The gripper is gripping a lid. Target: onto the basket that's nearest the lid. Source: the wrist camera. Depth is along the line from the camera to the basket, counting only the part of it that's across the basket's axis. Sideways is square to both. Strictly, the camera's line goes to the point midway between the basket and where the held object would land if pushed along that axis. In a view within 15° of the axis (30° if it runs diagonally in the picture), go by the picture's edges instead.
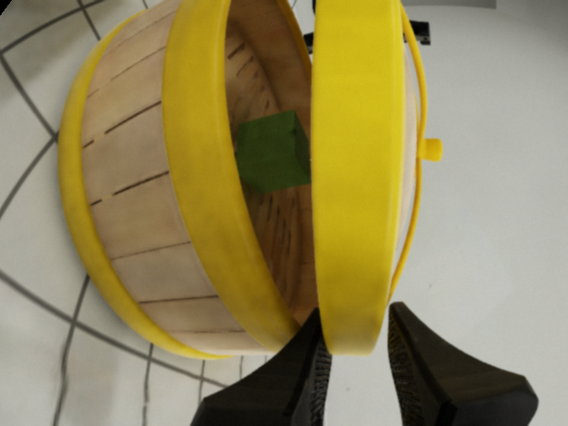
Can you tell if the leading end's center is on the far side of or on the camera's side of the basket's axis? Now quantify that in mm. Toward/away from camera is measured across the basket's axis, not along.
Can't tell exactly from this view: probably between 12.0 mm to the camera's side and 3.0 mm to the far side. A closer look or another angle would help.
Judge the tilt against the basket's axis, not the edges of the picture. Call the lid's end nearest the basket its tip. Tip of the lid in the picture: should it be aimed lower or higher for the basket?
lower
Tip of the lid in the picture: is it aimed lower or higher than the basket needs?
higher
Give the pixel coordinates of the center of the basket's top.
(313, 152)
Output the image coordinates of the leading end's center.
(346, 144)
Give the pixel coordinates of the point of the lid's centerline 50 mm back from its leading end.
(435, 150)
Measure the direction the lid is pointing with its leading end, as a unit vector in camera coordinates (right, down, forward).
[-0.99, -0.05, 0.09]
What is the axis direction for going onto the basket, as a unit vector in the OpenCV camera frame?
[-0.98, 0.12, 0.14]
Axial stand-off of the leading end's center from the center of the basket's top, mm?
19.7 mm
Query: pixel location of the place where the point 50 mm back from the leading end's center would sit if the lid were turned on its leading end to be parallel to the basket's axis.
(434, 134)
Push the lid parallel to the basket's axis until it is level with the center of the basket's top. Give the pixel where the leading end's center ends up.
(312, 151)
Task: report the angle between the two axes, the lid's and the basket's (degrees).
10°
